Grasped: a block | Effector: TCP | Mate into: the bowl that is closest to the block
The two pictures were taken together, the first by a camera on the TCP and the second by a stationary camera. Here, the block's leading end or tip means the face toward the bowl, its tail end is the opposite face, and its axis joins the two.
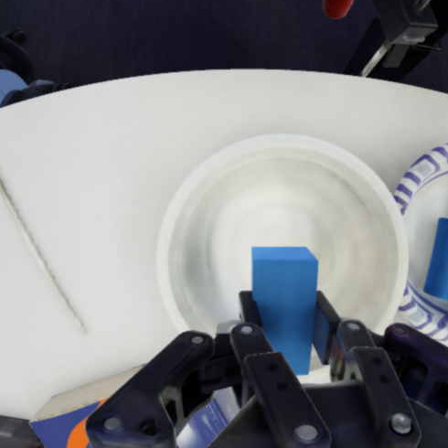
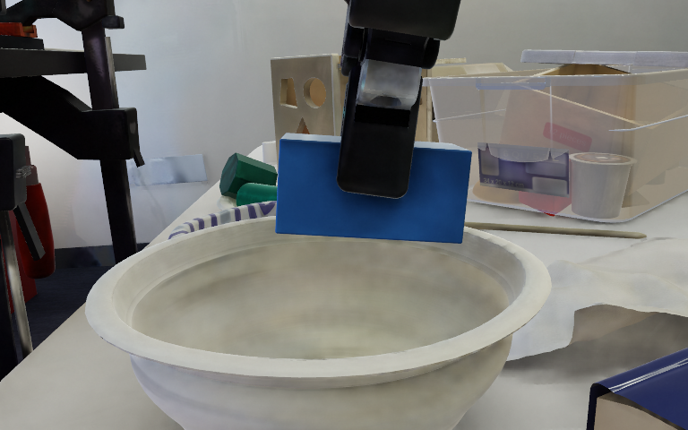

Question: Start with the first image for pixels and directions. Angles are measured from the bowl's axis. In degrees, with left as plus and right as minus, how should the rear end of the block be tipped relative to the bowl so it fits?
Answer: +3°
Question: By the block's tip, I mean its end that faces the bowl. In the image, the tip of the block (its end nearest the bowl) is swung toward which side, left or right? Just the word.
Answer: left
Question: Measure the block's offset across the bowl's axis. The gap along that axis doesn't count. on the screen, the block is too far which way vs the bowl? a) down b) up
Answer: a
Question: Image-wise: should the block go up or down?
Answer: Up
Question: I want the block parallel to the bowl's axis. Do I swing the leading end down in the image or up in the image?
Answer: Down
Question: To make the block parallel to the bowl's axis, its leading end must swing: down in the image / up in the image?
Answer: Down
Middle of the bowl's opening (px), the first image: [285, 266]
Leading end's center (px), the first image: [277, 299]
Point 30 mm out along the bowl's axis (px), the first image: [290, 276]
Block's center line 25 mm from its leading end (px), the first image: [282, 318]
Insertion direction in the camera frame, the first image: [0.14, -0.21, 0.97]
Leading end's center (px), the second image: [366, 228]
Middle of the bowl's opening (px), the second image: [320, 266]
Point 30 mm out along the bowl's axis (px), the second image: [316, 182]
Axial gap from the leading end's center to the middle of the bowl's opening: 14.1 mm
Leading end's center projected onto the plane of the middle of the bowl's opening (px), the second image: [367, 268]
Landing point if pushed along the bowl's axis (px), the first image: [276, 293]
